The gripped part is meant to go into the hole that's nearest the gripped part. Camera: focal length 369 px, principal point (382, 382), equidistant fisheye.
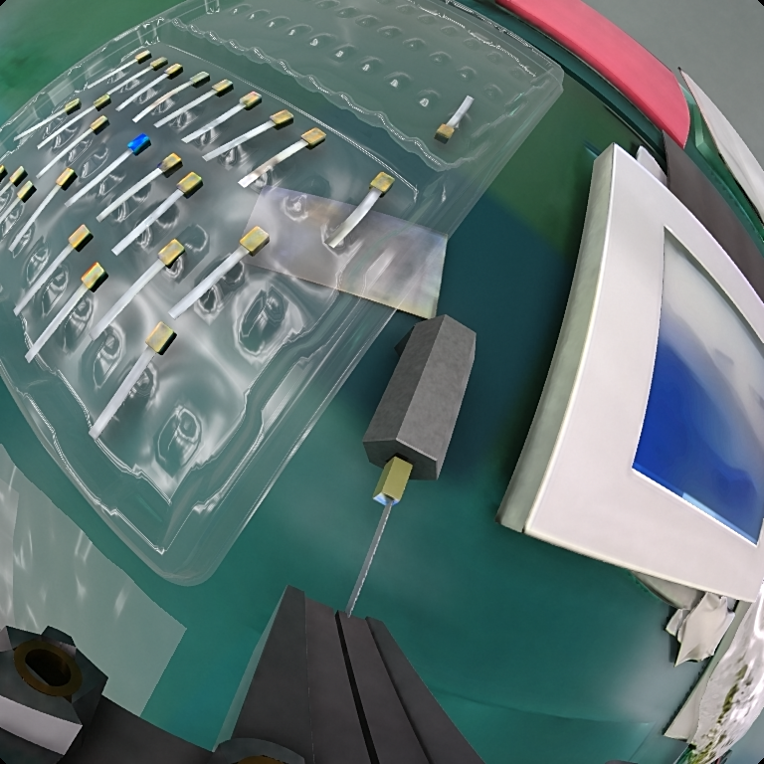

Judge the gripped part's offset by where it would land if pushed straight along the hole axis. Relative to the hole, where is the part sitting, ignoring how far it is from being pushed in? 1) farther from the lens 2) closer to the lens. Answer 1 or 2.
2
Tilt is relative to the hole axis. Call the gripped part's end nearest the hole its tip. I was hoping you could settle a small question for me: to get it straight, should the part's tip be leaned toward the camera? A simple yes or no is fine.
Yes
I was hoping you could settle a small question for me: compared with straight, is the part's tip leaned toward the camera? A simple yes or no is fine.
No
